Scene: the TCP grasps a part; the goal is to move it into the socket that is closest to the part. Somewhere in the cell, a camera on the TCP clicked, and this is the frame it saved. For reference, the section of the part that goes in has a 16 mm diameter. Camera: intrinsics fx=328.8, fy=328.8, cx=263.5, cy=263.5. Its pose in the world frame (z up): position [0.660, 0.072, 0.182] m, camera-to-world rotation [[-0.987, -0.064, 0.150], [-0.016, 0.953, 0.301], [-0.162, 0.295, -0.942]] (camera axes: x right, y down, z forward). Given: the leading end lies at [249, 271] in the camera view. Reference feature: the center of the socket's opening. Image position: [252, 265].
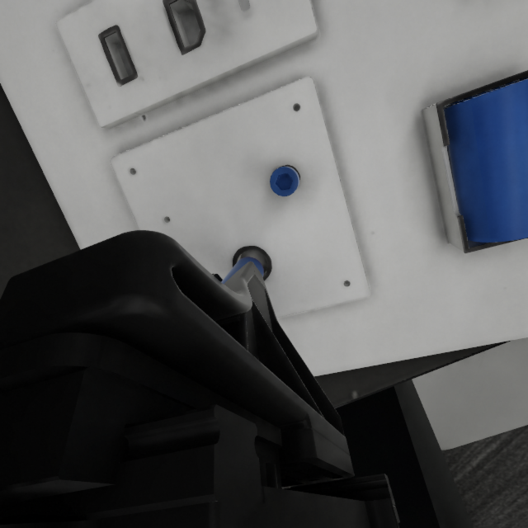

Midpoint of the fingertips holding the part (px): [234, 274]
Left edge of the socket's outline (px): [236, 264]
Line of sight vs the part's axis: 21°
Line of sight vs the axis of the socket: 21°
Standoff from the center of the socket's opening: 4.2 mm
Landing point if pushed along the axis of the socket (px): [250, 268]
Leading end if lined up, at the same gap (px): [250, 267]
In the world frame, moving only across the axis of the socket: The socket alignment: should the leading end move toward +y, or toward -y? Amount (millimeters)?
1.9 mm -y
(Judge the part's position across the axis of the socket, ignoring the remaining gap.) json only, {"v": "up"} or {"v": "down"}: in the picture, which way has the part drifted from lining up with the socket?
{"v": "down"}
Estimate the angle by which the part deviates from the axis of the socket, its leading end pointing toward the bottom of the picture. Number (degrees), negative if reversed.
1
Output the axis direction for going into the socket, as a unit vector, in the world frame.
[0.00, 0.00, -1.00]
